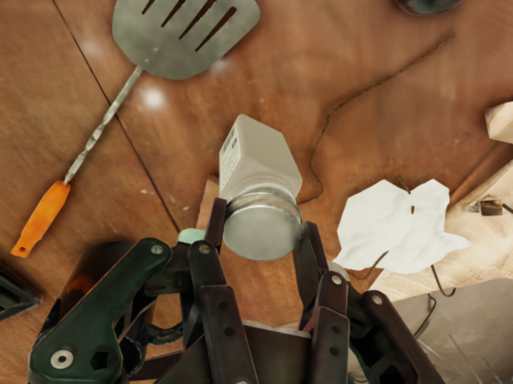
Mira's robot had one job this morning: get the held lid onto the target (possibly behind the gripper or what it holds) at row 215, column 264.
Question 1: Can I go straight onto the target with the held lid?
Not yet. Swing the held lid's tail end 7° to the right and 6° nearer to the camera, pivoting on its leading end. Shift the held lid 1.8 mm to the right. Then push it straight on.
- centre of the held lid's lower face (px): [261, 221]
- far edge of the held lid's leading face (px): [266, 248]
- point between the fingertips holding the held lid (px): [260, 219]
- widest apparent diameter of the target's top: 68 px
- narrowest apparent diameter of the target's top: 54 px
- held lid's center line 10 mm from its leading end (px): [261, 233]
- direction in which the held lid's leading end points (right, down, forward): [0.03, -0.62, 0.79]
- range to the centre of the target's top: 18.6 cm
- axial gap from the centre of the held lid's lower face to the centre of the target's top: 5.9 mm
